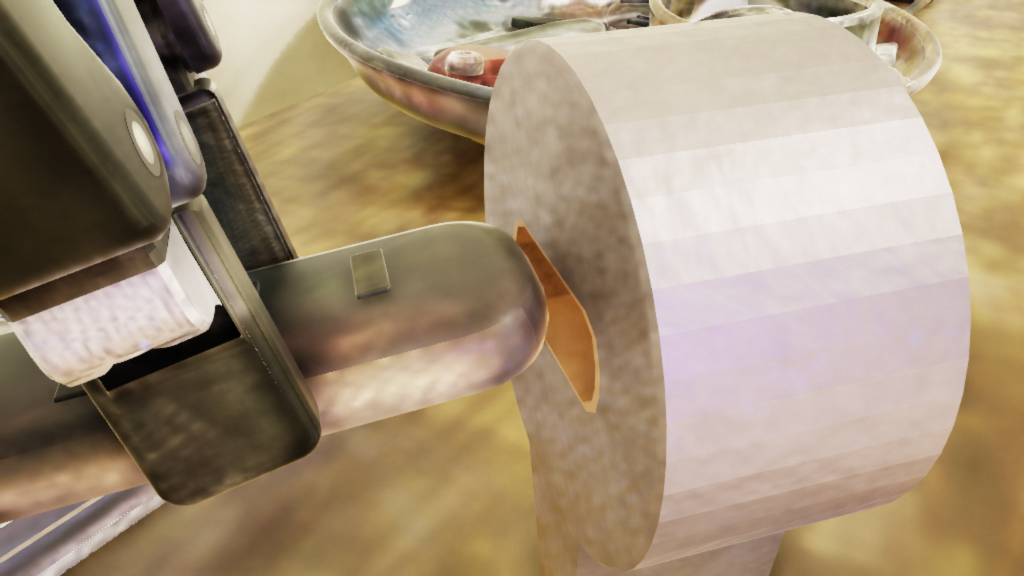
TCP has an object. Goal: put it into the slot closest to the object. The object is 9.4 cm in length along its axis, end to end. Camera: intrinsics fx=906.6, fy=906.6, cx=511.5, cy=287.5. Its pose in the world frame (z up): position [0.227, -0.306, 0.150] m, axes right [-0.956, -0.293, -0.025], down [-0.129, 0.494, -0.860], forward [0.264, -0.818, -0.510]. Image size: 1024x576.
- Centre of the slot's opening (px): (551, 308)
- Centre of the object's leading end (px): (536, 279)
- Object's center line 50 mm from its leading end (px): (210, 365)
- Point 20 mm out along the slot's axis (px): (428, 330)
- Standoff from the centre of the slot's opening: 3 mm
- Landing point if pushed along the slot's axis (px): (556, 276)
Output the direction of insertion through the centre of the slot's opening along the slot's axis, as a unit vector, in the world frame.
[-0.83, -0.55, 0.00]
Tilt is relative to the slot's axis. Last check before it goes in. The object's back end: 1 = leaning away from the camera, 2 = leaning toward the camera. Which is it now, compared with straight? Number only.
1
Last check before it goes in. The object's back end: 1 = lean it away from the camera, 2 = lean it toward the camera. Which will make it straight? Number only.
2
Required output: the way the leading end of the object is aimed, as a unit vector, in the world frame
[-0.86, -0.50, 0.14]
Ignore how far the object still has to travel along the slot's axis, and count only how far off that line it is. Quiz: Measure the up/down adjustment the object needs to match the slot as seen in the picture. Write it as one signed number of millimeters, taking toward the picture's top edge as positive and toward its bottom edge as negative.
-5 mm
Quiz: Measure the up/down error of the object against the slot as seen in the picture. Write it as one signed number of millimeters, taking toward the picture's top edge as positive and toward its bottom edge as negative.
+5 mm
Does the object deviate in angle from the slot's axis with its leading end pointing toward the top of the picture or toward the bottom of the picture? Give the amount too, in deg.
Up, 5 degrees
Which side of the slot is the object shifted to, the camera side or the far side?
The camera side, 6 mm.
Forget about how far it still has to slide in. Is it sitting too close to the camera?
Yes
